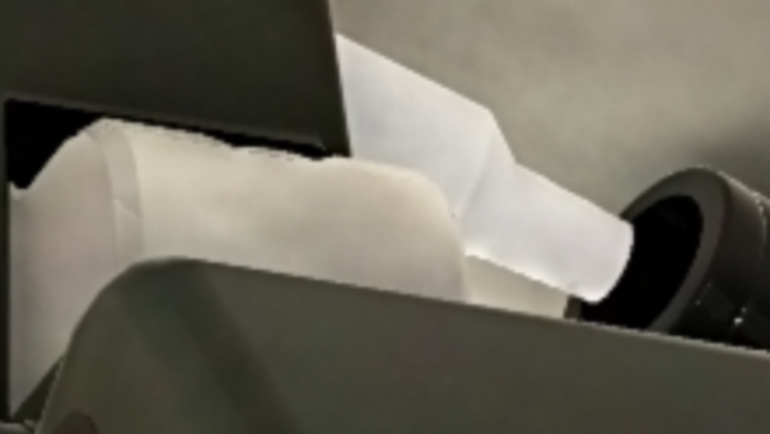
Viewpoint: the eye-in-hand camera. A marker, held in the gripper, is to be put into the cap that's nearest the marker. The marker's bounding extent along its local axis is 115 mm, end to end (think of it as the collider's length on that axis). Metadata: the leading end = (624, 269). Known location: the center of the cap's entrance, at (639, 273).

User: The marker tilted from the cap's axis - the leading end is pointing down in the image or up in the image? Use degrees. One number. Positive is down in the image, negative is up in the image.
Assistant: -8
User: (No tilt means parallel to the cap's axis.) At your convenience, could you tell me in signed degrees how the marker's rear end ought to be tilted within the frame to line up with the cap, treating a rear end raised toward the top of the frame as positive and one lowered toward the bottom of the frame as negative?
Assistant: +8°
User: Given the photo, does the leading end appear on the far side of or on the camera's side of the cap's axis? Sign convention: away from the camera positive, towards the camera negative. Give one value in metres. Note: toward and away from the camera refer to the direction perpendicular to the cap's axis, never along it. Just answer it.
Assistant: 0.0001
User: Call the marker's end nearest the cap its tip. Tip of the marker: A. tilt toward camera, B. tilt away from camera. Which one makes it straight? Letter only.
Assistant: B
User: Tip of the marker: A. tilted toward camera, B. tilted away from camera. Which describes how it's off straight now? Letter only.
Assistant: A
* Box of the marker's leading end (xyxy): [601, 229, 647, 309]
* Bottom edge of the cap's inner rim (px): (588, 349)
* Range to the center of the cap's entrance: 13.9 cm
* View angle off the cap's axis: 64 degrees
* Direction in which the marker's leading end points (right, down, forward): [0.90, 0.42, 0.15]
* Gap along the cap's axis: 0.0010 m
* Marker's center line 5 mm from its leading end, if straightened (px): (559, 227)
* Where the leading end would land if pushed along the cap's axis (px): (636, 277)
